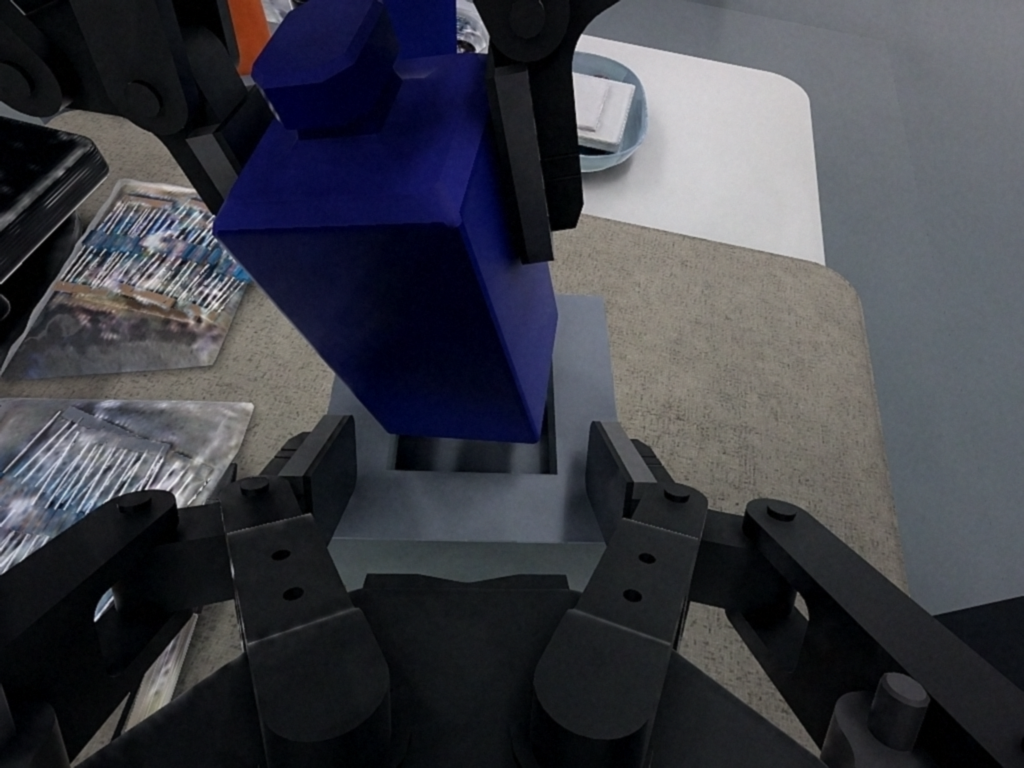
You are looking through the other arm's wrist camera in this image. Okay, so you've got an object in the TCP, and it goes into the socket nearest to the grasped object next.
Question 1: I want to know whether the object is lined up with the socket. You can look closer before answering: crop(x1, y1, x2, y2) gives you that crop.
crop(200, 0, 820, 620)
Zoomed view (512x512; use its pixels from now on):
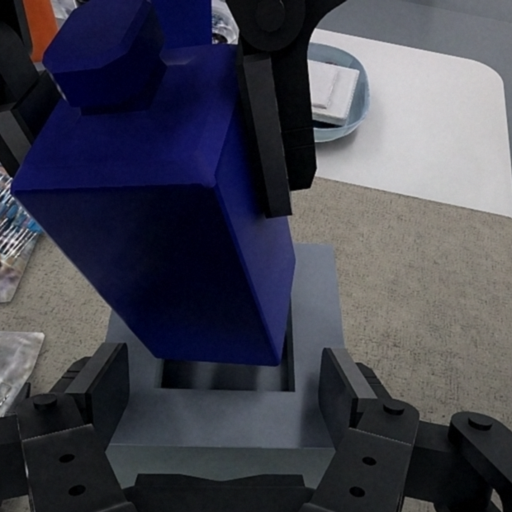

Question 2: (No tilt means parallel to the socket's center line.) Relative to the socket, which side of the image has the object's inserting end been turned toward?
Right

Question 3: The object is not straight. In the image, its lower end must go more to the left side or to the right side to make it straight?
left

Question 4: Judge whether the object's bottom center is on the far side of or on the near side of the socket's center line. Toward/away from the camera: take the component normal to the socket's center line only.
Far side

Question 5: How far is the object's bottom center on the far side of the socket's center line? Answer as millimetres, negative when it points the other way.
+2.5

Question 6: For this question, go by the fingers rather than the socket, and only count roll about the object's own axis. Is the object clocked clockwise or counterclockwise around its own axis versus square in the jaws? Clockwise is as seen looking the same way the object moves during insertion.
Clockwise

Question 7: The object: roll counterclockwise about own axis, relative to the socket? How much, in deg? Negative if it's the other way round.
-9

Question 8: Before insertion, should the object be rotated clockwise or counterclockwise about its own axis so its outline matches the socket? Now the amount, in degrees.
Counterclockwise, 9°
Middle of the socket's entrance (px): [227, 329]
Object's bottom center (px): [227, 307]
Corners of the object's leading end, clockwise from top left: [185, 257], [296, 258], [280, 368], [154, 359]
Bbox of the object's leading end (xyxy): [154, 257, 296, 368]
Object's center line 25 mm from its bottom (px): [207, 264]
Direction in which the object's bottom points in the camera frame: [0.19, 0.51, 0.84]
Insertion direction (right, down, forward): [-0.07, 0.52, 0.85]
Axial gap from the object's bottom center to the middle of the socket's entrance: 11.2 mm
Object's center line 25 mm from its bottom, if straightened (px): [229, 263]
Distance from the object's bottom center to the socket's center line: 2.5 mm
